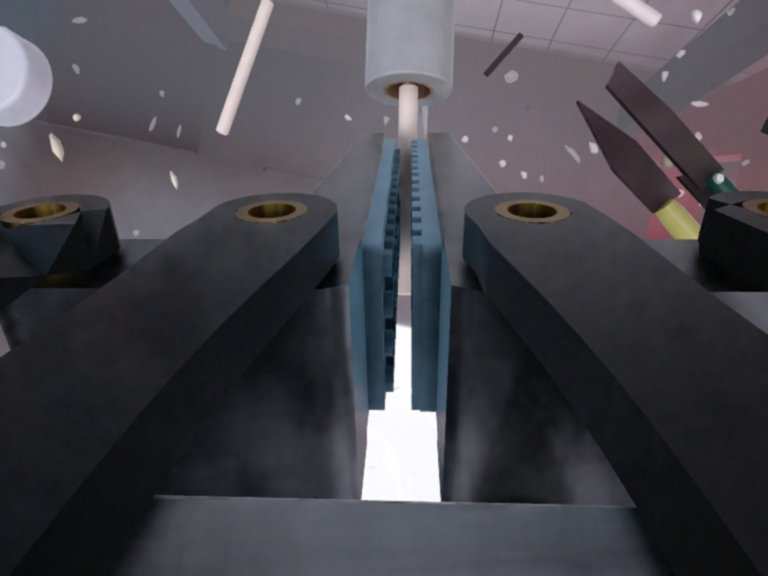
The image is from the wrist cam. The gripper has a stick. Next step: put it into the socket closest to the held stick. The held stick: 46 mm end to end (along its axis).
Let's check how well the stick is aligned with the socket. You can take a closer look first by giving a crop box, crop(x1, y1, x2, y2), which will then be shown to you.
crop(310, 40, 500, 230)
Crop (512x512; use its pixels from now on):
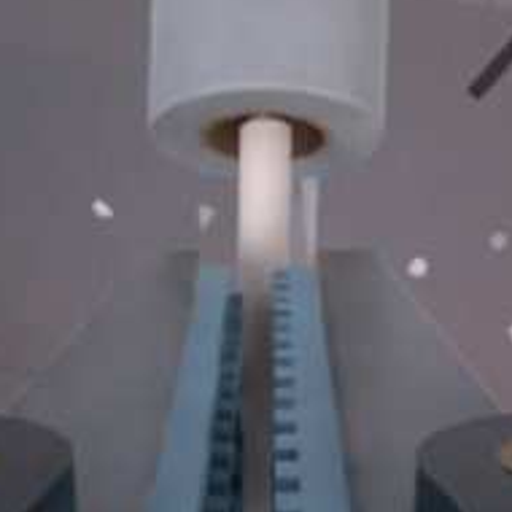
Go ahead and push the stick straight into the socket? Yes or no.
No. Move the stick 4 mm away from the camera. Then push it straight in.
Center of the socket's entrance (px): [265, 138]
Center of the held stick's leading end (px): [265, 123]
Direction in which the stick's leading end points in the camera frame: [0.02, -1.00, -0.01]
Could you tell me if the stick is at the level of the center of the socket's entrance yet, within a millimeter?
Yes
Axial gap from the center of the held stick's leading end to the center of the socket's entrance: 0 mm
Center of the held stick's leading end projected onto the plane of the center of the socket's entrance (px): [266, 121]
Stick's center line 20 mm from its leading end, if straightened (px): [257, 367]
